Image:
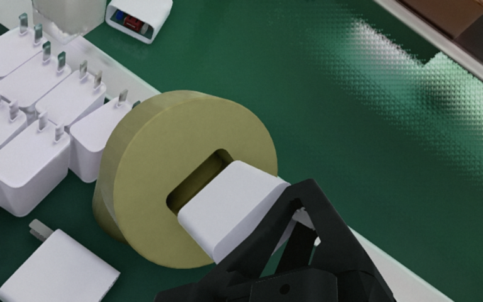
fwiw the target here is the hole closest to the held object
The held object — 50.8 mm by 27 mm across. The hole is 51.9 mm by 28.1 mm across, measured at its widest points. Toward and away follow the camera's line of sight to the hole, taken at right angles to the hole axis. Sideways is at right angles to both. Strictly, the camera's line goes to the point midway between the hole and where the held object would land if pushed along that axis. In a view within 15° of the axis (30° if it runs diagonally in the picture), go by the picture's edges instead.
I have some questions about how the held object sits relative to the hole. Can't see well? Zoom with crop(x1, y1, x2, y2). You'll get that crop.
crop(90, 60, 330, 300)
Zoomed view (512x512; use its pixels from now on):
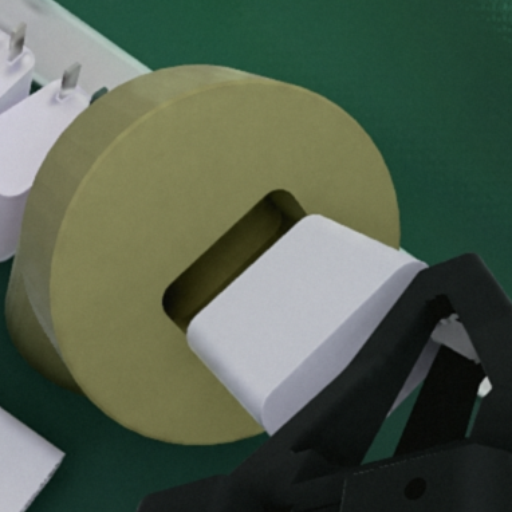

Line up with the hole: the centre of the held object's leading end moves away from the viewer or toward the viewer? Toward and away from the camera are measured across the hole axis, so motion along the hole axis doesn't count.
Away

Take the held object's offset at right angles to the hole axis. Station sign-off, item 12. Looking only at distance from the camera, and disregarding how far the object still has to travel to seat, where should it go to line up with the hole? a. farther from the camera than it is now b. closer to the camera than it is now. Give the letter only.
a

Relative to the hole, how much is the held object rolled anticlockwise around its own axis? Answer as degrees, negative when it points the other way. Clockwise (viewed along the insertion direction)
-1

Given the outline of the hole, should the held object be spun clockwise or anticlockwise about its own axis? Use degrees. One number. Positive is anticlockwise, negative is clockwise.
1

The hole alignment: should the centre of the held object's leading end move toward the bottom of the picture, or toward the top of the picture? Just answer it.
Up

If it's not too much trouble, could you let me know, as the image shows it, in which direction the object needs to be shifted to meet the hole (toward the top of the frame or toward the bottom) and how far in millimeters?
Toward the top of the frame, 2 mm

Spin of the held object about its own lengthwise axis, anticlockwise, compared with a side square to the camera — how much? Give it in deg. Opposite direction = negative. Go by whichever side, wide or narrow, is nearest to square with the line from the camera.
-13

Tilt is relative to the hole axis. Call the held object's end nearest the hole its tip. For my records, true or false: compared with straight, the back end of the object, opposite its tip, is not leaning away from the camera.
True

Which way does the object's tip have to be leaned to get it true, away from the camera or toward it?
Toward
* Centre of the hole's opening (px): [245, 270]
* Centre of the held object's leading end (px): [276, 301]
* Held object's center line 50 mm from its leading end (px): [366, 367]
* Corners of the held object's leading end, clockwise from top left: [176, 333], [317, 204], [367, 272], [236, 398]
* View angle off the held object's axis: 30 degrees
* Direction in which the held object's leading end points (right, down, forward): [-0.45, -0.18, 0.88]
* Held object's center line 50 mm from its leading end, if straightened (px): [378, 376]
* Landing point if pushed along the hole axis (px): [234, 270]
